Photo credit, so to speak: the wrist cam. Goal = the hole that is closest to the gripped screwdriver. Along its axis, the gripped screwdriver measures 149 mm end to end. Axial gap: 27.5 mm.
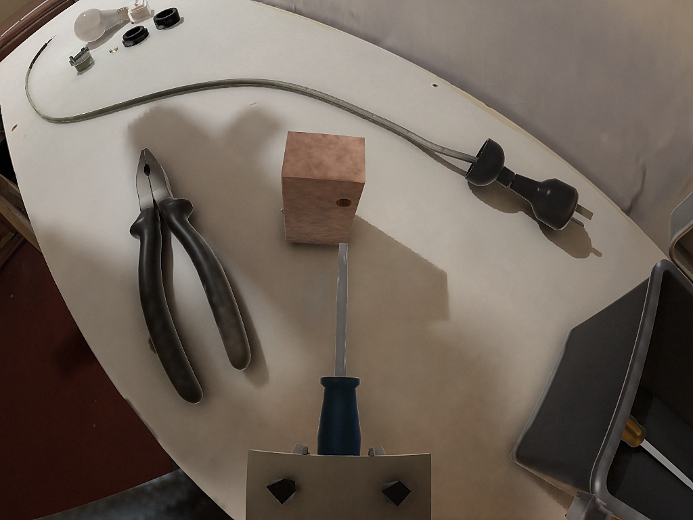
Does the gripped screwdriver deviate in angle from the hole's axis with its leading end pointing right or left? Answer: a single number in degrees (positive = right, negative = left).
0
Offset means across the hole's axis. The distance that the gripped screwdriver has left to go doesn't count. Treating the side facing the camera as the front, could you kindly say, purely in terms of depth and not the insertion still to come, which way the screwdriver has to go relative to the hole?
Toward the back
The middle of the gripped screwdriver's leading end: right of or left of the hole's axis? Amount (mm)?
Right, 0.2 mm
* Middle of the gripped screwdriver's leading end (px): (343, 243)
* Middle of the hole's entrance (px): (343, 202)
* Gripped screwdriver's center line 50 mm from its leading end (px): (341, 343)
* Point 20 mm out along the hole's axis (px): (343, 235)
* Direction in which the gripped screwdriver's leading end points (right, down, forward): [0.02, -0.93, 0.36]
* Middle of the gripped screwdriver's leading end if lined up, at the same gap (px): (342, 248)
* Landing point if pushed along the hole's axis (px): (344, 197)
